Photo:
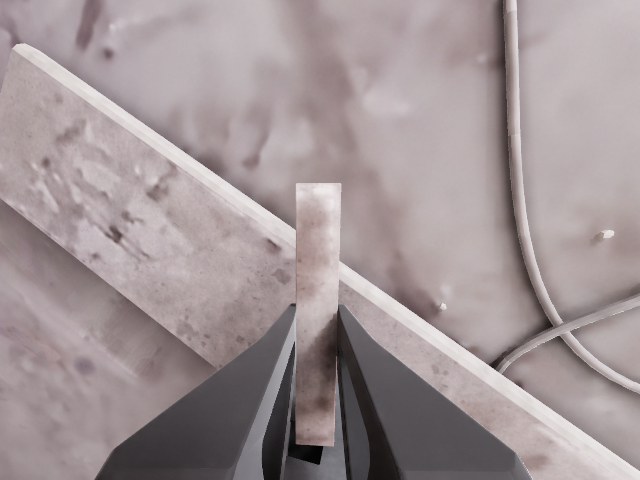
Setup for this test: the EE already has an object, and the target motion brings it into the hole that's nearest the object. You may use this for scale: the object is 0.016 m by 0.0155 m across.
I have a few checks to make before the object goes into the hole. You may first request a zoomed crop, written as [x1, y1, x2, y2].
[230, 270, 440, 480]
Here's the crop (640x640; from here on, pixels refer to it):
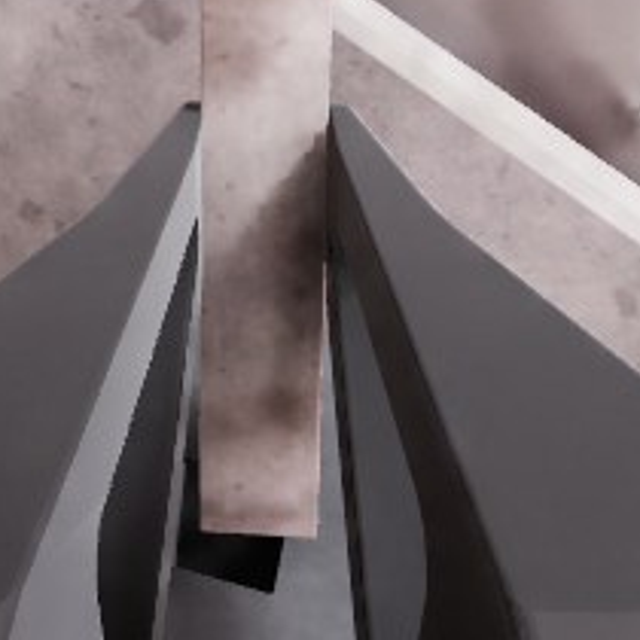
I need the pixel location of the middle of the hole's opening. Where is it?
x=226, y=520
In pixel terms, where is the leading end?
x=260, y=489
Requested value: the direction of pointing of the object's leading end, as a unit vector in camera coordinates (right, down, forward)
[-0.02, 0.99, 0.17]
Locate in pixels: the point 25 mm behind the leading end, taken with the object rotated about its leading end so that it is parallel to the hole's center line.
x=280, y=343
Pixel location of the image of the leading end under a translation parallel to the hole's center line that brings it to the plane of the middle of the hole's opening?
x=256, y=524
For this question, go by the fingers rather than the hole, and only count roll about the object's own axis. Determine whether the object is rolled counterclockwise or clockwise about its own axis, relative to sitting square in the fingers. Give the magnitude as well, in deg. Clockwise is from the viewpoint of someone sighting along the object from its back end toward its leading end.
2° clockwise
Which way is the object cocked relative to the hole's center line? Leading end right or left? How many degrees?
6° right
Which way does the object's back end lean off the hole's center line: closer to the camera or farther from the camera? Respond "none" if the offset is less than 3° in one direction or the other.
Farther
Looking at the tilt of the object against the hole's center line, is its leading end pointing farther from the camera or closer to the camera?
Closer
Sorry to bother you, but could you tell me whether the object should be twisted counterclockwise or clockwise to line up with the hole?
Clockwise
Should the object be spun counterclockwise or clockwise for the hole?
Clockwise
